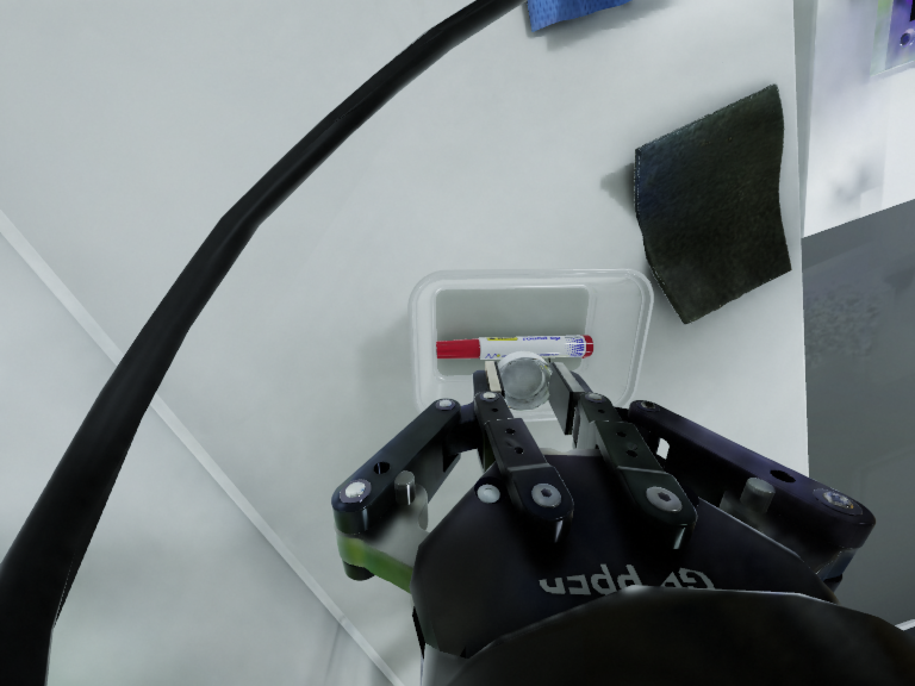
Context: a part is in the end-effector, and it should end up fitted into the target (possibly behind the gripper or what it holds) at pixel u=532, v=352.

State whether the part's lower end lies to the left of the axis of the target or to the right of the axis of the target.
Left
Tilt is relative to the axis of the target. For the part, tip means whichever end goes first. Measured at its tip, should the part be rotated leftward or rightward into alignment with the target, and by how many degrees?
Leftward, 7°
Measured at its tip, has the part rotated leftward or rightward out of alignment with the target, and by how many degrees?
Rightward, 7°
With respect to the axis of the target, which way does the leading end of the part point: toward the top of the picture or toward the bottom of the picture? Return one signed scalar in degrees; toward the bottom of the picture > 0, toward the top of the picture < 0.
-2
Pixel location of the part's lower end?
x=521, y=376
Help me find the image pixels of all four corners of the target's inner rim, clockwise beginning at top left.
x=411, y=275, x=655, y=272, x=629, y=413, x=418, y=424
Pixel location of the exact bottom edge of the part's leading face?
x=519, y=401
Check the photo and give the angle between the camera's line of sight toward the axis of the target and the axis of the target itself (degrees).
27
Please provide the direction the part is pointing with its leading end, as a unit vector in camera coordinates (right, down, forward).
[0.03, -0.33, 0.94]
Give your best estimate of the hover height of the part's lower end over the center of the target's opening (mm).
45
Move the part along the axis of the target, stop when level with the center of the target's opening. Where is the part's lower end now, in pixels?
x=502, y=351
